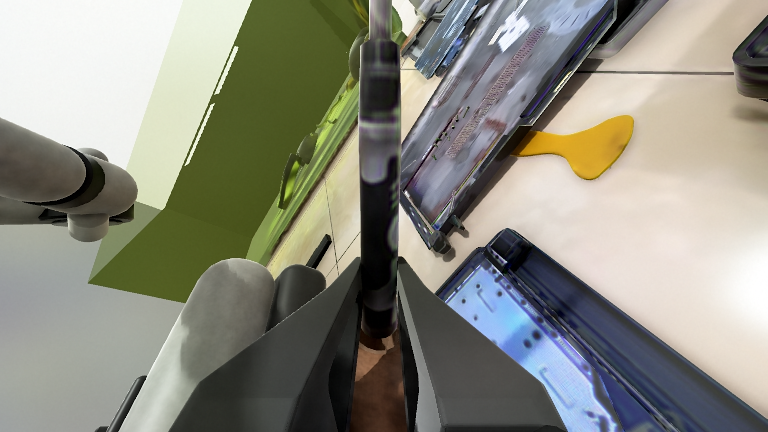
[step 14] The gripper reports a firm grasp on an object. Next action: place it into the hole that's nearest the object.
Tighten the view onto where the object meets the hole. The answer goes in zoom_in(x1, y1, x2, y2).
zoom_in(260, 190, 500, 430)
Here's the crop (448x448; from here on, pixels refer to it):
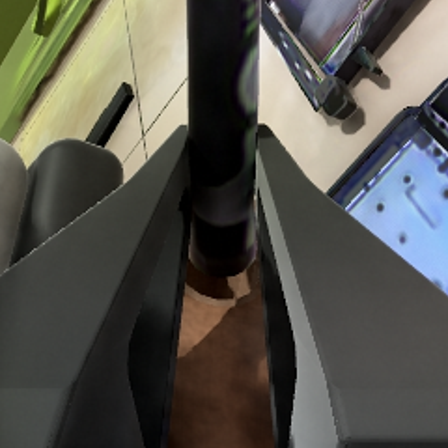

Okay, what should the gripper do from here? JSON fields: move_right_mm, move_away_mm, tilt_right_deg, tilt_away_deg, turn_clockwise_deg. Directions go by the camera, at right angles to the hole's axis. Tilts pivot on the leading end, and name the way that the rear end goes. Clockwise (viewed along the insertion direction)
{"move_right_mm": -0.2, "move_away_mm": 3.8, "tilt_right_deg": 8, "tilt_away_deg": 9, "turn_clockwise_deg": 0}

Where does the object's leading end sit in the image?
[222, 251]

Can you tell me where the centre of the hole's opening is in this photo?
[219, 266]

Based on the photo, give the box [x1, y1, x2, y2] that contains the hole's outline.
[178, 237, 259, 299]

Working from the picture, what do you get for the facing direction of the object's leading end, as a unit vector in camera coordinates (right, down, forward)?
[-0.01, 0.91, 0.42]

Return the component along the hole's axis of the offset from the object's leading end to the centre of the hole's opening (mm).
8 mm

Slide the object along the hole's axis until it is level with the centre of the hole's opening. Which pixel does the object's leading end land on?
[217, 276]

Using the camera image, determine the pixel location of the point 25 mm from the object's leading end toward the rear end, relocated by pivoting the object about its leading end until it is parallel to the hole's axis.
[238, 171]
